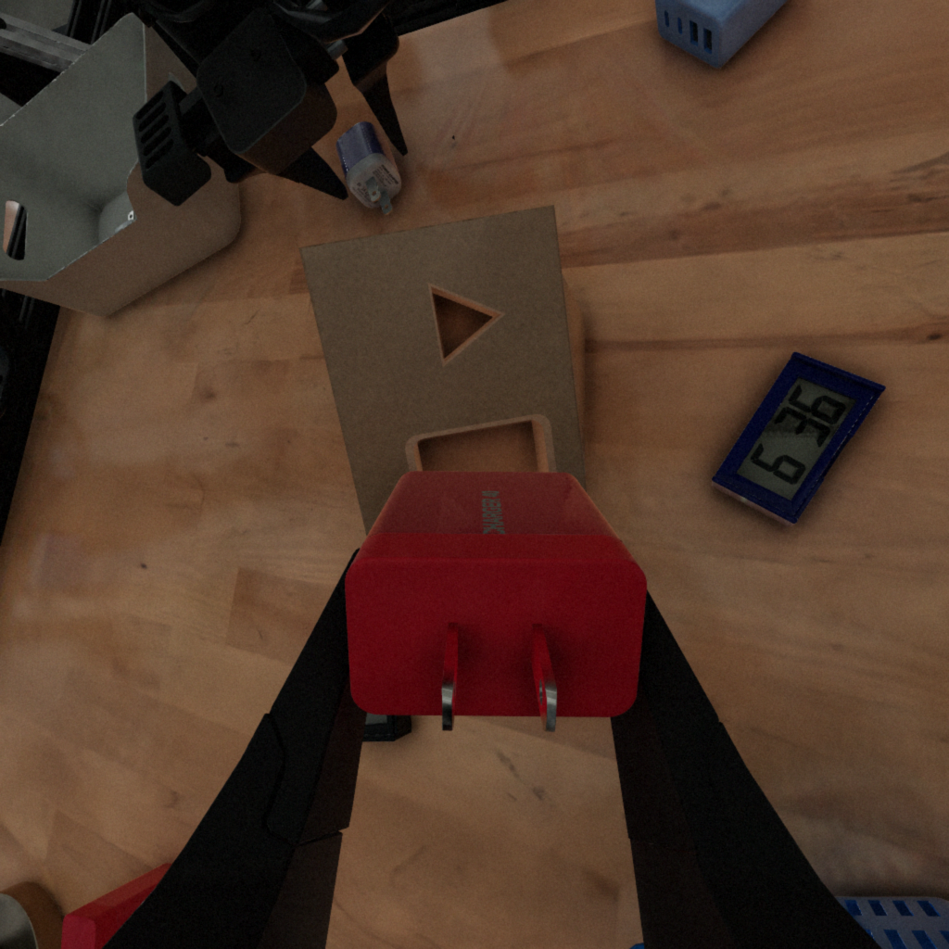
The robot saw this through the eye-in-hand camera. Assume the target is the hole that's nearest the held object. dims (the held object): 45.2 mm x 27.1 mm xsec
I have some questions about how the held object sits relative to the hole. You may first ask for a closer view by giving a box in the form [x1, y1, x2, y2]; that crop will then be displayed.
[200, 350, 700, 850]
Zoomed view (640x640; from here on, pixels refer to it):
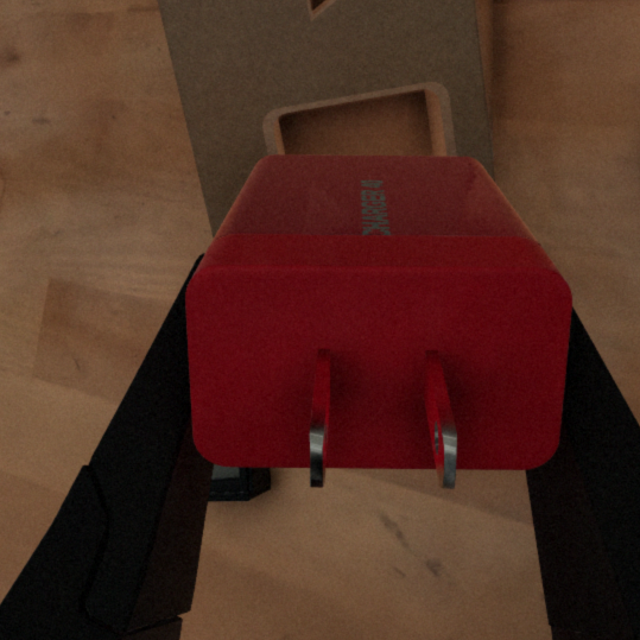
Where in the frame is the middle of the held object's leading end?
(368, 220)
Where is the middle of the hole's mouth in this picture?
(362, 150)
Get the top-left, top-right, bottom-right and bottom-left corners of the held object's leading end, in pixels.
(252, 152), (486, 154), (478, 284), (256, 282)
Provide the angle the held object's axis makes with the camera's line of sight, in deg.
19 deg
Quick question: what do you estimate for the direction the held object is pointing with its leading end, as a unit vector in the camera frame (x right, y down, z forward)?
[0.00, -0.24, 0.97]
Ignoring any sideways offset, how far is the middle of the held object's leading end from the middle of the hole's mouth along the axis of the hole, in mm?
Unclear when looking along the axis: probably 43 to 63 mm. A side view would help.
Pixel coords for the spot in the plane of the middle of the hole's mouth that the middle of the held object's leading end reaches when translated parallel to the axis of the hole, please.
(349, 150)
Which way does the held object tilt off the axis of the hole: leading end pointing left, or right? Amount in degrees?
right, 4 deg
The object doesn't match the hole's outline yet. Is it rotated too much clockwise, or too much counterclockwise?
It's rotated too much clockwise.
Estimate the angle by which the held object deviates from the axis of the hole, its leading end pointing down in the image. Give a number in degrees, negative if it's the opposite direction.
1
